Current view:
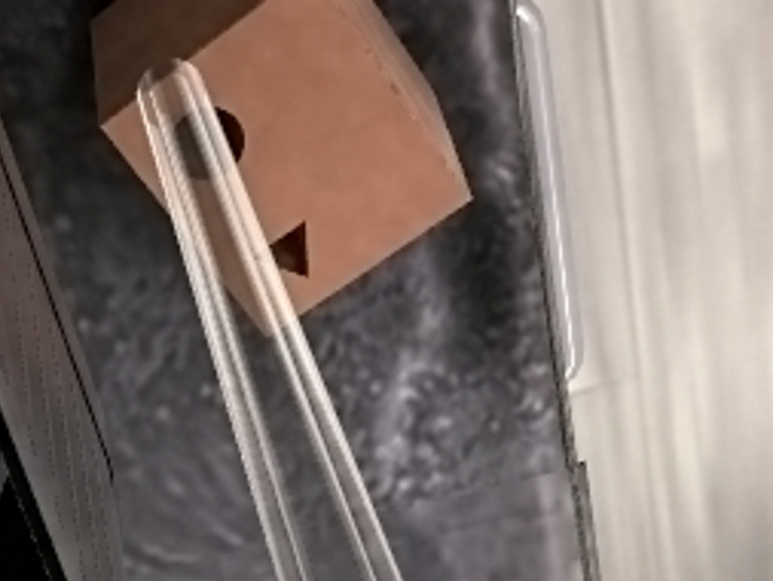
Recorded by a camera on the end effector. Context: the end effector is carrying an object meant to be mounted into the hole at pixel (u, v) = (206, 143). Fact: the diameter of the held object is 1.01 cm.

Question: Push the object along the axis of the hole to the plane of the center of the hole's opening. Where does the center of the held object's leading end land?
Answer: [170, 91]

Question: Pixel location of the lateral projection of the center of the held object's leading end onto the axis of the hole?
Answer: [207, 146]

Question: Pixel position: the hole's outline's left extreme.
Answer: [169, 151]

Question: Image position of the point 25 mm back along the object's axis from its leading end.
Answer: [188, 144]

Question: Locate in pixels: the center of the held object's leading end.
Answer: [170, 94]

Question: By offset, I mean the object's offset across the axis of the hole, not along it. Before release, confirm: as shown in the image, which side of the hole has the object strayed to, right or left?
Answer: Left

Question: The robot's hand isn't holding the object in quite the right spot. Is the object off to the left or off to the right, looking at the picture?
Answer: It's off to the left.

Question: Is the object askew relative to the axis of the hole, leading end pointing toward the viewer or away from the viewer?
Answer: Away

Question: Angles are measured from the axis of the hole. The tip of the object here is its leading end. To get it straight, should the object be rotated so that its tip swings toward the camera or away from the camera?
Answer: Toward the camera

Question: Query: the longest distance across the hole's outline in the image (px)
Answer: 77

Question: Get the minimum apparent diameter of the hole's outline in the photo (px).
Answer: 70

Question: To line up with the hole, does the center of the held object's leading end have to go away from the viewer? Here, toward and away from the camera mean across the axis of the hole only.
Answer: Yes

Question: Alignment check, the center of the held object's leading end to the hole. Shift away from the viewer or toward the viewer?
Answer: Away

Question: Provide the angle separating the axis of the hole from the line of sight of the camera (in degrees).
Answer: 24

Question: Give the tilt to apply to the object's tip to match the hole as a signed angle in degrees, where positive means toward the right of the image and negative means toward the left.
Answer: +3°

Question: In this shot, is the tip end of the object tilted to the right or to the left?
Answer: It's tilted to the left.

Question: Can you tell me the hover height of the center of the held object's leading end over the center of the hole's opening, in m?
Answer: 0.001
